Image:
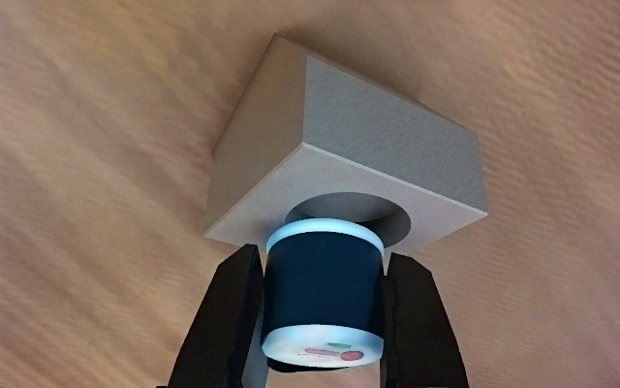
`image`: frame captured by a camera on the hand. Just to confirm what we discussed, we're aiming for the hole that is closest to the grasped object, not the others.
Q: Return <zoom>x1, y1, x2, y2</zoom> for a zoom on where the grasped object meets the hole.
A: <zoom>180, 128, 440, 388</zoom>
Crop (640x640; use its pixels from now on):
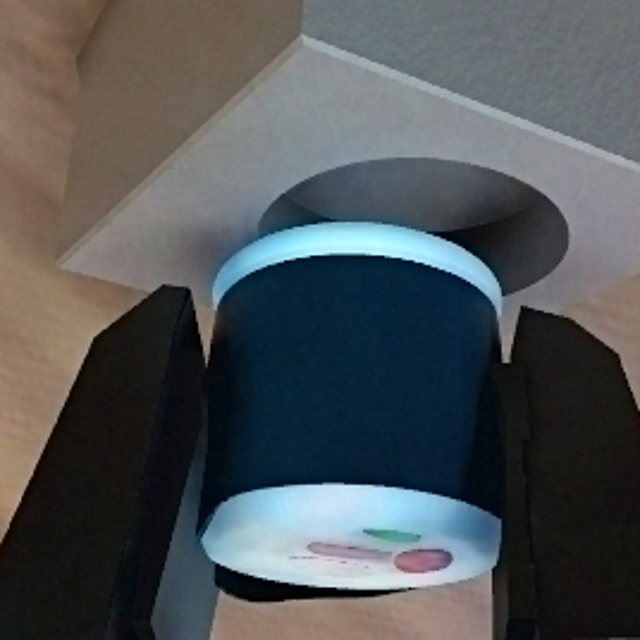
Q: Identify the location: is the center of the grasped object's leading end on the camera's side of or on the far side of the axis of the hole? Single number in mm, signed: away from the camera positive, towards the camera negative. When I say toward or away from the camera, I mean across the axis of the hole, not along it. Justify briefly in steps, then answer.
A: Leading end at [358, 285], hole at [413, 241]
Gap along the axis ≈ 2.6 mm
Pushed straight in, it lands at [358, 264]
Its miss has a component of 24.9 px away from the camera
Scale that way ≈ 3.96 px/mm
Offset = 24.9 / 3.96 = 6.3 mm
Answer: 6.3
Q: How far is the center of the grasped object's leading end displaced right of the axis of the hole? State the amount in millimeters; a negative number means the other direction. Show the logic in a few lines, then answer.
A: Leading end at [358, 285], hole at [413, 241]
Gap along the axis ≈ 2.6 mm
Pushed straight in, it lands at [358, 264]
Its miss has a component of 54.2 px left
Scale that way ≈ 9.09 px/mm
Offset = 54.2 / 9.09 = 6.0 mm
Answer: -6.0
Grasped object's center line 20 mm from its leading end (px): [353, 462]
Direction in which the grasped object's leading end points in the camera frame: [0.04, -0.87, 0.49]
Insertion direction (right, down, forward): [0.04, -0.87, 0.49]
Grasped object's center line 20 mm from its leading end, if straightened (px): [353, 461]
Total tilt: 0°
